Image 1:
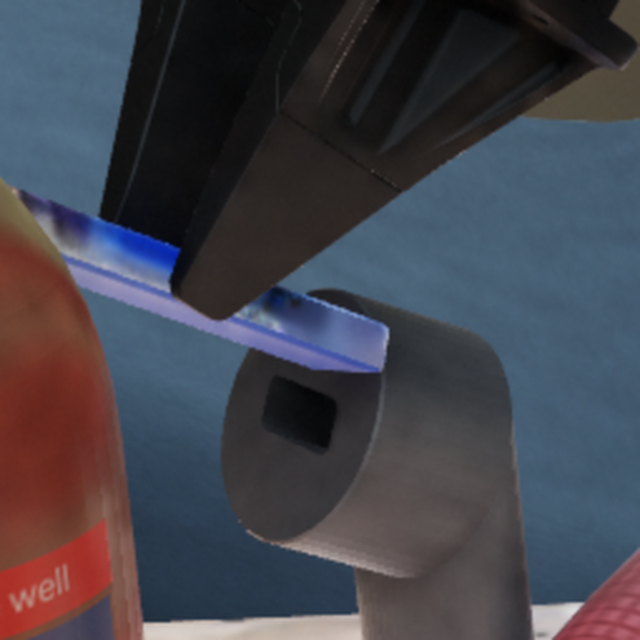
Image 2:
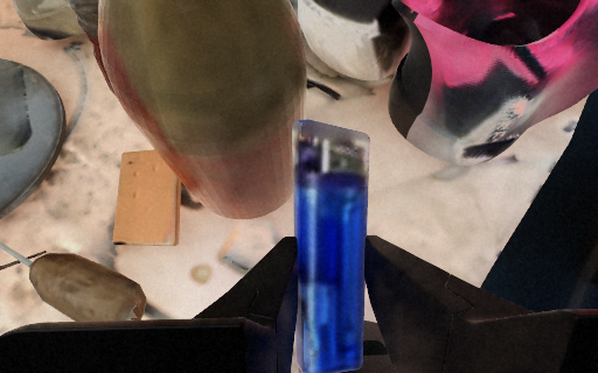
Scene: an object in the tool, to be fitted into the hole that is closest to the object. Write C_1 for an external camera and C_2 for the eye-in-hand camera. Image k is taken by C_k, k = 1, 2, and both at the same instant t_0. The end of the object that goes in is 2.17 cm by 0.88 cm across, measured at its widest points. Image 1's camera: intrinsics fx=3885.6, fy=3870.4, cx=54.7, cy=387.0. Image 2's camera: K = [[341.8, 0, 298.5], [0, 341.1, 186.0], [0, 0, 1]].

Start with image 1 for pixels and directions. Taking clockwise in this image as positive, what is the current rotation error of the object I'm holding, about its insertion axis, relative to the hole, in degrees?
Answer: -11.0°
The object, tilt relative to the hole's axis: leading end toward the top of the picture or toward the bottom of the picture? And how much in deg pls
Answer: down, 2.5 degrees
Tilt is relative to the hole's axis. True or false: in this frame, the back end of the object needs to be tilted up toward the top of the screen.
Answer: False
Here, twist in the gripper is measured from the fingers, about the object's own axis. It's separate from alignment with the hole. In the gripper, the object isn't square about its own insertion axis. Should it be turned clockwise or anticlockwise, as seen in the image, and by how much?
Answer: clockwise, 10.8°
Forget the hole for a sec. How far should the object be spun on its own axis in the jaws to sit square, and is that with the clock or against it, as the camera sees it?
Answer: 10.8 degrees with the clock
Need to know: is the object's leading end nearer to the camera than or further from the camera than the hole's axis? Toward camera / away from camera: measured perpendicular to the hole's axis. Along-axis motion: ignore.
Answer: nearer
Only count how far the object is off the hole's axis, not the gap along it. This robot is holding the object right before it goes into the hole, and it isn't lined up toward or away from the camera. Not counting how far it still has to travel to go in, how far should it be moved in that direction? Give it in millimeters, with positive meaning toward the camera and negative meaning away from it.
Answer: -13.2 mm
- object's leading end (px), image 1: (355, 349)
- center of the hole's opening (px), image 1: (298, 414)
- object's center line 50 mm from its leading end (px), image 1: (115, 262)
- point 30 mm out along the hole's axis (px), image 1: (156, 373)
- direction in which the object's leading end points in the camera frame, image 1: [0.81, 0.28, 0.52]
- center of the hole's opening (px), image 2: (356, 347)
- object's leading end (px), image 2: (329, 367)
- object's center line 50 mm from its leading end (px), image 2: (330, 223)
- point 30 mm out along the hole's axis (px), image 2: (357, 271)
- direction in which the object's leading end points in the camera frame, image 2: [0.01, 0.99, 0.15]
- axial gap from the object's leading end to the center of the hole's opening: 2.1 mm
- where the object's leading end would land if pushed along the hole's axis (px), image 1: (364, 351)
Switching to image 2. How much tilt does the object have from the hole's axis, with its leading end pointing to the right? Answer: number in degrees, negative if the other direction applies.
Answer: -0.8
